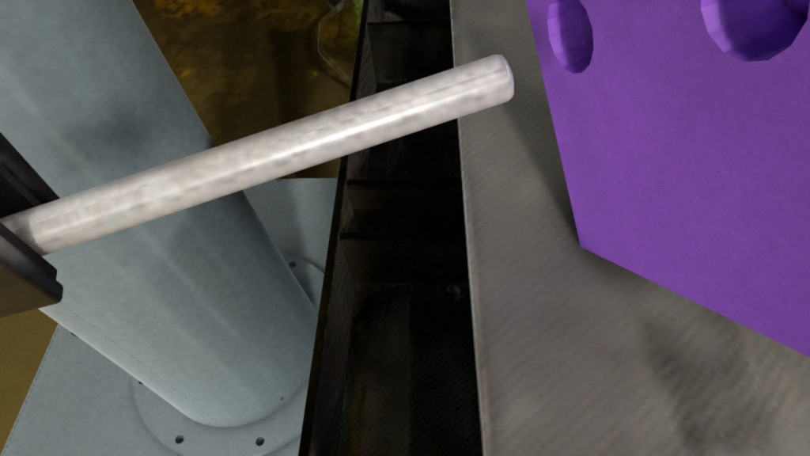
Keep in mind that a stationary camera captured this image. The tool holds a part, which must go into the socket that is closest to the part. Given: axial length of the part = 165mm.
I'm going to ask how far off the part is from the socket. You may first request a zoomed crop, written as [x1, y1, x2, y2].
[270, 0, 640, 370]
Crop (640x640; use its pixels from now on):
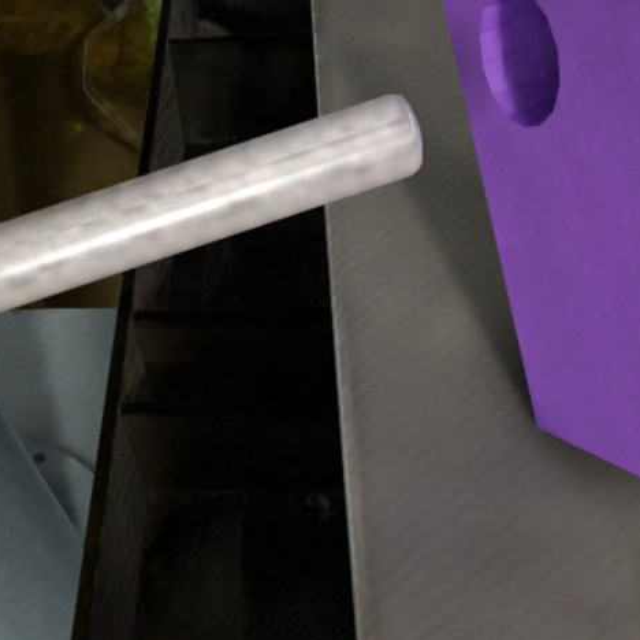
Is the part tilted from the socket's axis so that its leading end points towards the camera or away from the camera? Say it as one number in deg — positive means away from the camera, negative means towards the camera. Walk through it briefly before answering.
If it were straight, the part would be seen about 66° from end-on
It's seen about 74° from end-on
Its tail end leans 74 - 66 = 8° away from the camera, so its leading end points towards the camera
Answer: -8
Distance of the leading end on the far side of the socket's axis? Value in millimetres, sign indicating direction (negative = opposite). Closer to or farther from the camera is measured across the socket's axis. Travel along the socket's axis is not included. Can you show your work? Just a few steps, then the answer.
Leading end at (411, 131), socket at (517, 58)
Gap along the axis ≈ 12.3 mm
Pushed straight in, it lands at (508, 96)
Its miss has a component of 18.2 px away from the camera
Scale that way ≈ 4.95 px/mm
Offset = 18.2 / 4.95 = 3.7 mm
Answer: 3.7
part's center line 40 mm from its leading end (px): (67, 241)
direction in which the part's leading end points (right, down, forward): [0.95, -0.31, 0.02]
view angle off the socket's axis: 59°
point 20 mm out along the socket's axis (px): (351, 117)
